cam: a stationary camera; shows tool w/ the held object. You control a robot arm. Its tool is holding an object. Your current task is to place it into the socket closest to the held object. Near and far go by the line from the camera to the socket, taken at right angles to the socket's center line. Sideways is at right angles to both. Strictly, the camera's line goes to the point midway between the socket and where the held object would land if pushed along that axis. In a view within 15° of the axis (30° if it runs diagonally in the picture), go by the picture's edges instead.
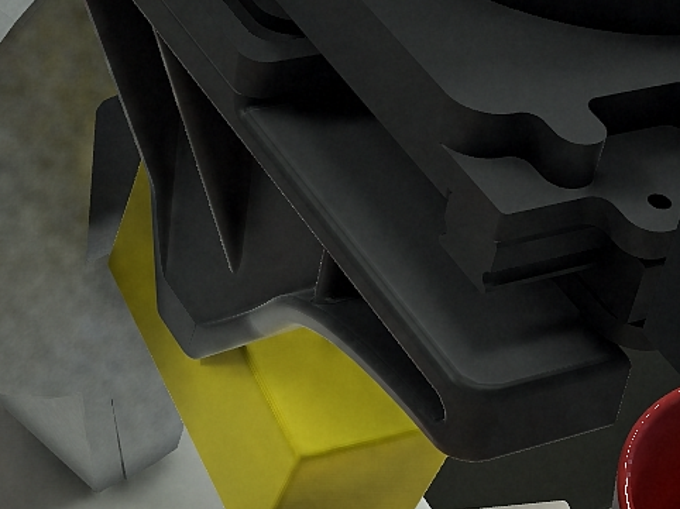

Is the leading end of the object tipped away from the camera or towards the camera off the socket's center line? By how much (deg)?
1° away
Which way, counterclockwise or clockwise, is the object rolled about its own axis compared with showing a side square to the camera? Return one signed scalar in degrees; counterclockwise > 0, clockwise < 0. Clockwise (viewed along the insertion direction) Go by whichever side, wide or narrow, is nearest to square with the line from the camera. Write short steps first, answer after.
Across its leading end, its midline runs from (122, 207) to (279, 178)
Square to the camera, that would run from (124, 234) to (279, 151)
So it's rolled about 31° clockwise
Answer: -31
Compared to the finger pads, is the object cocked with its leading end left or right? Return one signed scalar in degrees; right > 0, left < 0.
0
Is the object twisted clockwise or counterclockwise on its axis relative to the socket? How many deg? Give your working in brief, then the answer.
Across its leading end, its midline runs from (122, 207) to (279, 178)
Matched to the socket, that would run from (121, 209) to (279, 176)
So it's rolled about 2° clockwise
Answer: 2° clockwise
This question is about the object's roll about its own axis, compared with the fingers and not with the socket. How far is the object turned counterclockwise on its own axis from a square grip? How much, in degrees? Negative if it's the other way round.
-1
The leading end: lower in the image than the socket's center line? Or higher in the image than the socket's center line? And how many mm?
2.3 mm lower
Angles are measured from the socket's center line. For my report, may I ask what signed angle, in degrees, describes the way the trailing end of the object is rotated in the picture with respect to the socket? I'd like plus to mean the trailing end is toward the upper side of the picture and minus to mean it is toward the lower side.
-20°
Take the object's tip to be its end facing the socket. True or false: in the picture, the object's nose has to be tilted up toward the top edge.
False
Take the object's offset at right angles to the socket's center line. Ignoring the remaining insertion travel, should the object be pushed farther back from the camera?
No.
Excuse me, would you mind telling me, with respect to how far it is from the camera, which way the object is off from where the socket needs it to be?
Too far from the camera
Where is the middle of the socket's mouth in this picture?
(170, 150)
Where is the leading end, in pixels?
(202, 192)
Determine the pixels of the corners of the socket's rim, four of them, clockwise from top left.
(96, 103), (255, 36), (236, 192), (85, 264)
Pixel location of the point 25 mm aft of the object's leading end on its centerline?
(265, 310)
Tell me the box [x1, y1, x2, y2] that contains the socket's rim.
[85, 36, 255, 264]
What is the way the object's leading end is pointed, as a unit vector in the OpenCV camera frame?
[-0.44, -0.74, 0.51]
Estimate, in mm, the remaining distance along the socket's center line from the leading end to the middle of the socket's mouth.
7.7 mm
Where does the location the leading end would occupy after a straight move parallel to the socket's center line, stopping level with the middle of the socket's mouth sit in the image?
(172, 169)
